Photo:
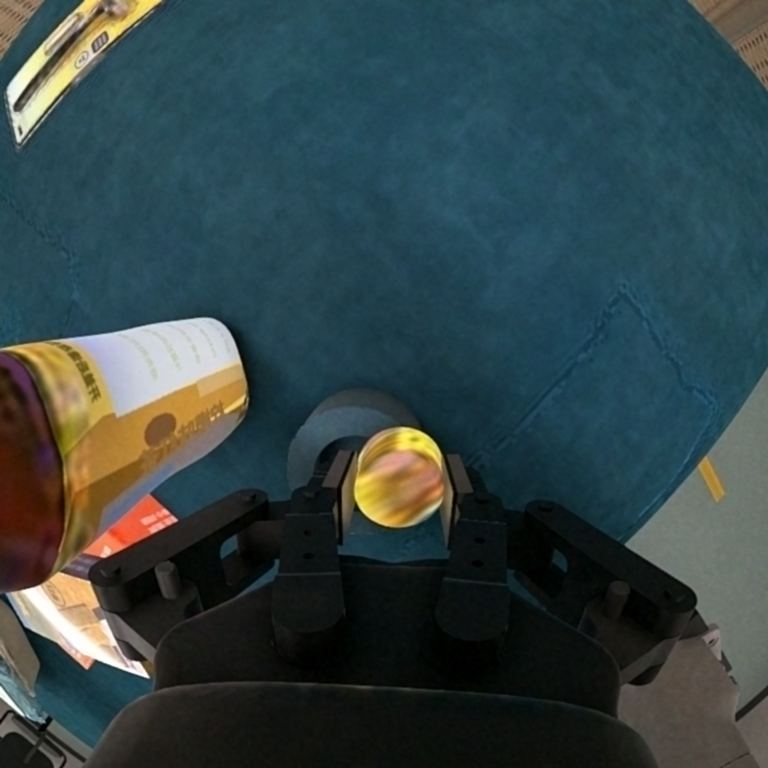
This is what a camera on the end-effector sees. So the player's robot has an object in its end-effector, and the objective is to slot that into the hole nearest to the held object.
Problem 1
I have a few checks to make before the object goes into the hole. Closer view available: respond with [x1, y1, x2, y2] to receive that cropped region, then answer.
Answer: [220, 300, 560, 640]
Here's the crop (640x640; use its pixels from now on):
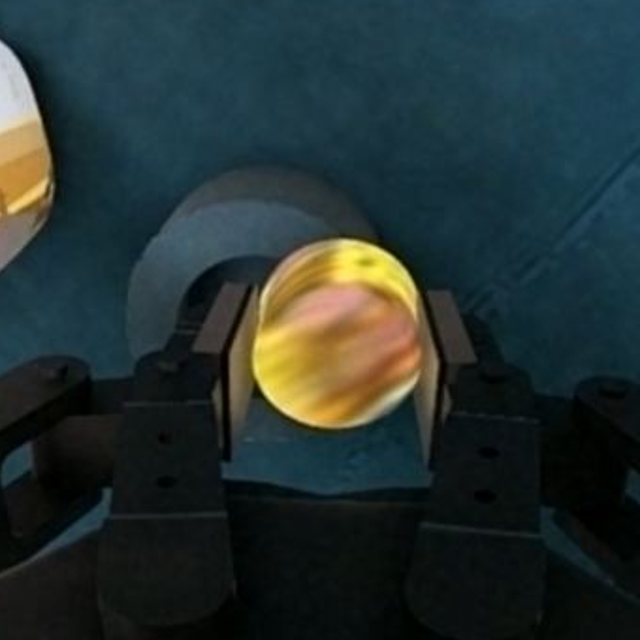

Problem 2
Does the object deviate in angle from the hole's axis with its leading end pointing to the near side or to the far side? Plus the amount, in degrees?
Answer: 5° to the near side

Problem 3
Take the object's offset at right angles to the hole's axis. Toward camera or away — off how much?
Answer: 14.8 mm toward the camera.
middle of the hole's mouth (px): (254, 330)
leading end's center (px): (338, 310)
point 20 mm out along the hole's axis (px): (243, 368)
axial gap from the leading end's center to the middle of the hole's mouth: 13.1 mm
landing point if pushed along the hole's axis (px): (339, 287)
